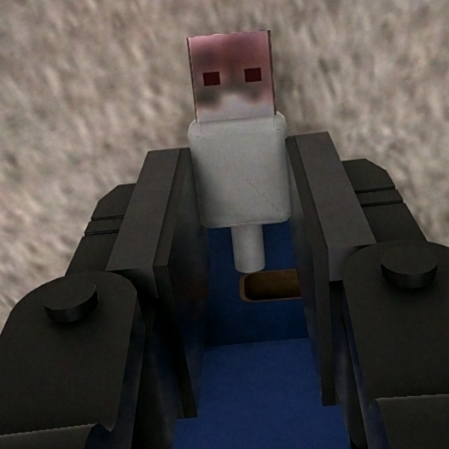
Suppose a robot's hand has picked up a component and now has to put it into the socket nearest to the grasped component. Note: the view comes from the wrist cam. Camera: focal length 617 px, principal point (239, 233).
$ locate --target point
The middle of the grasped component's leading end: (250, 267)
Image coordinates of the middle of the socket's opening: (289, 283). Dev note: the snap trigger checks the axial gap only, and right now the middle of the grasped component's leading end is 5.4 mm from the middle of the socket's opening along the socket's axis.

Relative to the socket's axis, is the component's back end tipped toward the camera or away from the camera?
Away

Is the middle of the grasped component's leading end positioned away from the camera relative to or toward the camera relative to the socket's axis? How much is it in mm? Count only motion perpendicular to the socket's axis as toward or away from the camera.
Toward, 2.1 mm

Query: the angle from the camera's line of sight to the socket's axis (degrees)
53 deg

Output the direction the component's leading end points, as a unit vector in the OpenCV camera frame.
[0.09, 0.94, 0.33]

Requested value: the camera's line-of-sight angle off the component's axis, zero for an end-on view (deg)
68 deg

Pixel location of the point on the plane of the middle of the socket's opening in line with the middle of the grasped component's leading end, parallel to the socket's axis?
(252, 294)
